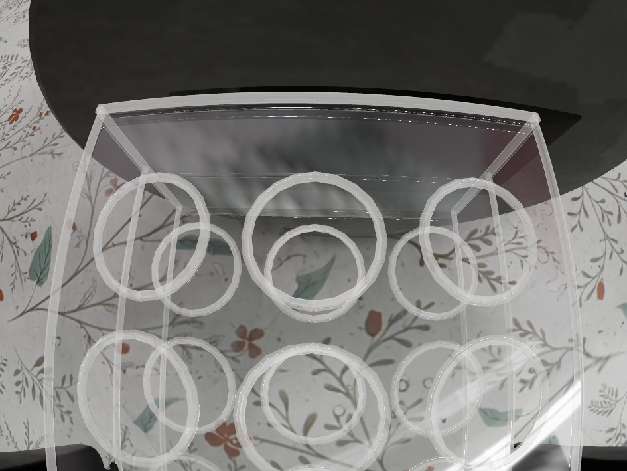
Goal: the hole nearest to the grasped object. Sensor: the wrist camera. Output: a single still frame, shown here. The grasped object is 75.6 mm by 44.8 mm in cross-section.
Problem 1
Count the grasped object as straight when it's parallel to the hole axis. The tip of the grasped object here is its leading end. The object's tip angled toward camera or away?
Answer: away
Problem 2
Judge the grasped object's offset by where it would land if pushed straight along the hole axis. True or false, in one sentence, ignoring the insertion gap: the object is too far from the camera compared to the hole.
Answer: False, it is not too far from the camera.
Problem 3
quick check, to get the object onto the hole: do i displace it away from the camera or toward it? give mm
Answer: away from the camera, 5 mm
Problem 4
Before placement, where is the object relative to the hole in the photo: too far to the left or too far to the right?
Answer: It's too far to the left.
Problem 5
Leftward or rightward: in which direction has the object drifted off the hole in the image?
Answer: Leftward
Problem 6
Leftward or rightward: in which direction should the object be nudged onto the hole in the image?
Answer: Rightward
